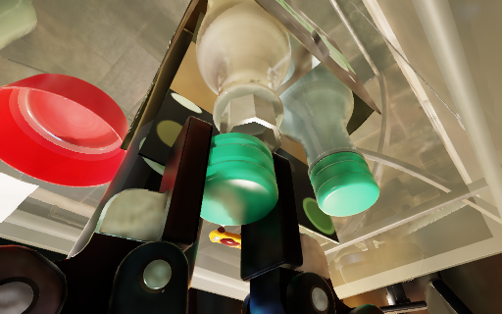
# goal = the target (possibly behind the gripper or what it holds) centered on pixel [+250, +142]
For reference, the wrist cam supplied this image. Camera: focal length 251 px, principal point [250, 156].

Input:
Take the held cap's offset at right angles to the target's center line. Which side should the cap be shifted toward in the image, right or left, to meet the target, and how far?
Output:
Right, 6 mm

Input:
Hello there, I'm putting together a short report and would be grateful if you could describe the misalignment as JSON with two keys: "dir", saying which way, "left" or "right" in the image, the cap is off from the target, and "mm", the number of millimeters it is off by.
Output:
{"dir": "left", "mm": 6}

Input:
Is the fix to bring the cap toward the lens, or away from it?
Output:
Toward the lens, 5 mm.

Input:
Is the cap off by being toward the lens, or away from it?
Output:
Away from the lens, 5 mm.

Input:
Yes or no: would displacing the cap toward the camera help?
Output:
Yes
